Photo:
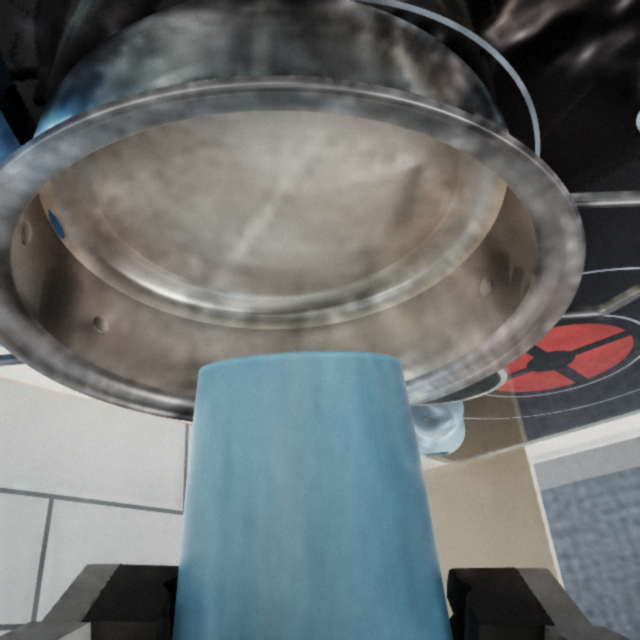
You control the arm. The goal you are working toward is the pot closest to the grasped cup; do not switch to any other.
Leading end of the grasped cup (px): [300, 366]
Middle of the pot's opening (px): [275, 322]
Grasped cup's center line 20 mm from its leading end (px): [306, 497]
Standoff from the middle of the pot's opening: 10.8 mm
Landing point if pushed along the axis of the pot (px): [297, 308]
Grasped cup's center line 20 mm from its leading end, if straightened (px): [306, 494]
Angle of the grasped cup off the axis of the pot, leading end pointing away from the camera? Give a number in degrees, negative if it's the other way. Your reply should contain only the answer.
-18.2
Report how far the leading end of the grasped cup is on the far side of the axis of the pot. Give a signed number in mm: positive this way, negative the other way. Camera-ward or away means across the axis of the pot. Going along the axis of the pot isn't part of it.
-4.2
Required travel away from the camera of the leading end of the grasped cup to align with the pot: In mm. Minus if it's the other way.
+4.2
